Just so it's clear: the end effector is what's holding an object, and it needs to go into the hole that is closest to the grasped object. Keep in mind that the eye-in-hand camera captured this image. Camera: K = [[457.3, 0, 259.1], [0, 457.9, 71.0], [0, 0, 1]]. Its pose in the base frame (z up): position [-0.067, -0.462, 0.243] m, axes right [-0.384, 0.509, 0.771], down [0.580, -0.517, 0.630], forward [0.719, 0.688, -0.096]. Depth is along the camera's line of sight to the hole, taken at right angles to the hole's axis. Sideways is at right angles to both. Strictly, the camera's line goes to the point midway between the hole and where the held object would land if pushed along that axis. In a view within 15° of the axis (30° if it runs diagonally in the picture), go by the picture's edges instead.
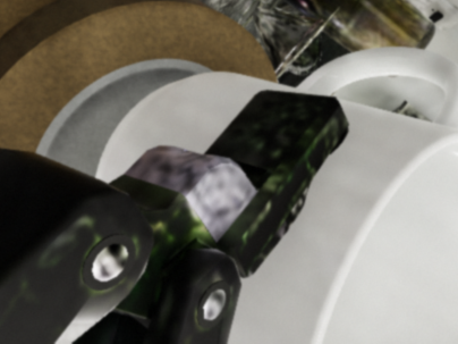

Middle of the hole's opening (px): (150, 162)
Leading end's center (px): (185, 171)
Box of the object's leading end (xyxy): [92, 77, 257, 264]
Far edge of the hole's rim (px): (194, 214)
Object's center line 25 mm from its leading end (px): (230, 197)
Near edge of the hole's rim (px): (92, 93)
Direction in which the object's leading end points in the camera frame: [-0.67, -0.17, 0.72]
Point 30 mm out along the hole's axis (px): (187, 209)
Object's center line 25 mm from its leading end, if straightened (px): (222, 214)
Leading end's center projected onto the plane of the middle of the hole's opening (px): (164, 146)
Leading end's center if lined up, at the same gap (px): (170, 188)
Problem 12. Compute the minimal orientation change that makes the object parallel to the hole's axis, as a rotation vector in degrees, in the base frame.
[6, 8, 8]
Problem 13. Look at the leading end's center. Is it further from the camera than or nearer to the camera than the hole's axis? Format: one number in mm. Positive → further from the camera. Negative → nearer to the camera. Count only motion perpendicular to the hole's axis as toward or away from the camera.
-1.7
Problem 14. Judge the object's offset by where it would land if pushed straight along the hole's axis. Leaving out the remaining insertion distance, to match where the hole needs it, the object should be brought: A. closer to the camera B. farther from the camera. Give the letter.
B
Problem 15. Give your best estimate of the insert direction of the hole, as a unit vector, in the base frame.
[0.53, 0.41, -0.74]
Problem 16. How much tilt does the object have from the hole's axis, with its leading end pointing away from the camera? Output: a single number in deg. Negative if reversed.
+6
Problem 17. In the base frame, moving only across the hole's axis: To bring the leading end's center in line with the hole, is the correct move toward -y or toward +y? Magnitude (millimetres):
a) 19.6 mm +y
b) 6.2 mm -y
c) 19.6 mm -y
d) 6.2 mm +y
b
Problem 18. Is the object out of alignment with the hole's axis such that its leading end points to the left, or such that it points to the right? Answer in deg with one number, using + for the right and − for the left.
-11
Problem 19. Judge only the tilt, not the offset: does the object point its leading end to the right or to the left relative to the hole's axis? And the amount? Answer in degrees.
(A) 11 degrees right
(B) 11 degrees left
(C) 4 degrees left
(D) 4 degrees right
B
